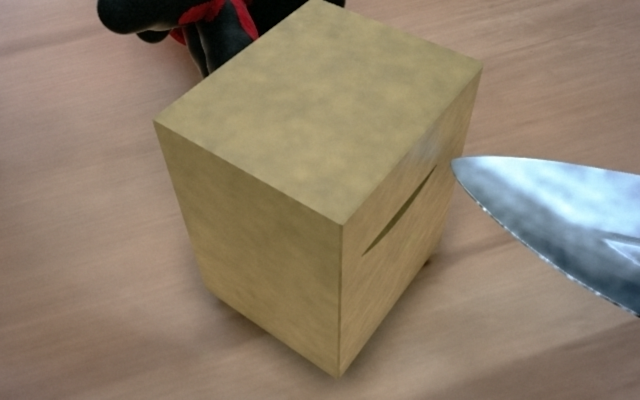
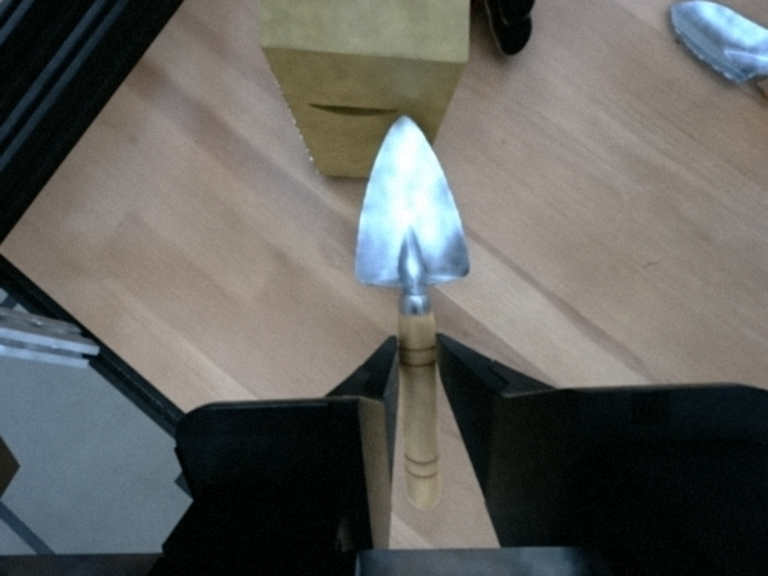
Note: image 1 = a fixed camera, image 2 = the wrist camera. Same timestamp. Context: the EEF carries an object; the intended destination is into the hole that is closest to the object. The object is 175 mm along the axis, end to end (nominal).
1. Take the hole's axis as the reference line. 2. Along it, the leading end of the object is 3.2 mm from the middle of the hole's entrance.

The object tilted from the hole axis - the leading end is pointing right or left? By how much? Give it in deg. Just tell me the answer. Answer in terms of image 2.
left, 5°
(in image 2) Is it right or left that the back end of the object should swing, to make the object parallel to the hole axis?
left
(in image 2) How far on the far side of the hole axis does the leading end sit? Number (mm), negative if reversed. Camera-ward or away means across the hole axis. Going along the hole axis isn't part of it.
-4
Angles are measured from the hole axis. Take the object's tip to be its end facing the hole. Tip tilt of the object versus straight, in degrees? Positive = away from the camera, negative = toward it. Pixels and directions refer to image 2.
-5°
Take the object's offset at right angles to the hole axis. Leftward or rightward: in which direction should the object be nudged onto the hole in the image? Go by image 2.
Leftward
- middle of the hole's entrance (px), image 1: (400, 212)
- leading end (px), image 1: (450, 161)
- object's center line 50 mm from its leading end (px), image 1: (623, 241)
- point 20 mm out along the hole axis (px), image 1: (466, 247)
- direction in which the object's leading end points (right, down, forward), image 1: [-0.86, -0.44, 0.27]
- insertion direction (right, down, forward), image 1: [-0.81, -0.44, 0.39]
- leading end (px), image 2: (403, 115)
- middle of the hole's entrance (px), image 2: (354, 111)
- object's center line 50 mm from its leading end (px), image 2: (409, 232)
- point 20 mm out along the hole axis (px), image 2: (352, 156)
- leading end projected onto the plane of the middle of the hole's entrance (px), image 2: (403, 108)
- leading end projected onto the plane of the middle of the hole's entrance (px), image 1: (440, 157)
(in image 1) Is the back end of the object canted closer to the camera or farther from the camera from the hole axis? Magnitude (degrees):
farther, 7°
